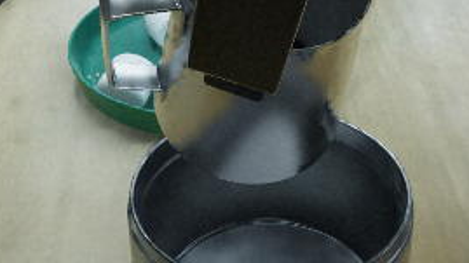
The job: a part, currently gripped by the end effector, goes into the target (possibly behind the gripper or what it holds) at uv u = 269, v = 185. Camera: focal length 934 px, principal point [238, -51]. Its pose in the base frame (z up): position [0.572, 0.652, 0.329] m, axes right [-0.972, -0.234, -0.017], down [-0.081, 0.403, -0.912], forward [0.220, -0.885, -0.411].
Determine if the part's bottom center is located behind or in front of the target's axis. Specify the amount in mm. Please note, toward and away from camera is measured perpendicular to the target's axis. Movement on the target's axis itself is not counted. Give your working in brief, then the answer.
Bottom at [247, 98], target at [269, 185]
Gap along the axis ≈ 22.1 mm
Pushed straight in, it lands at [248, 141]
Its miss has a component of 44.2 px away from the viewer
Scale that way ≈ 1.48 px/mm
Offset = 44.2 / 1.48 = 29.9 mm
So: 29.9 mm behind

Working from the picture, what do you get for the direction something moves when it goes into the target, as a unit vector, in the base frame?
[0.00, 0.00, -1.00]

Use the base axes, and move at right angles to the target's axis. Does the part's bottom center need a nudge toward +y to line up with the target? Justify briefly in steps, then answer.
Move to the right ≈ 8.8 mm, along [-0.98, -0.22, 0.00]
Move away from the viewer ≈ -29.9 mm, along [0.22, -0.98, 0.00]
y: 8.8 × -0.22 + -29.9 × -0.98 = 27.4 mm
So: Yes

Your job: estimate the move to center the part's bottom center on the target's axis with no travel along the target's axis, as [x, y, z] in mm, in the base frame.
[-15.2, 27.2, 0.0]

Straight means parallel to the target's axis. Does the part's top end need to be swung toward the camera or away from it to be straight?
The top end needs to be swung away from the camera.

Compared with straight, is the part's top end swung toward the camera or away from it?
The top end is swung toward the camera.

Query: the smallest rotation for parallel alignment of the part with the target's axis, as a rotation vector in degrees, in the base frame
[22, 14, 0]

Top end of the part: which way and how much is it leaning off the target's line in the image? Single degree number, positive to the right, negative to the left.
8°

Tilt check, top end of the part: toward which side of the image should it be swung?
Left

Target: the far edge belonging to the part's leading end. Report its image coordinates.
[253, 22]

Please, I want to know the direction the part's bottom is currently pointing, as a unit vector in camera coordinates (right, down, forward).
[-0.12, 0.65, 0.75]
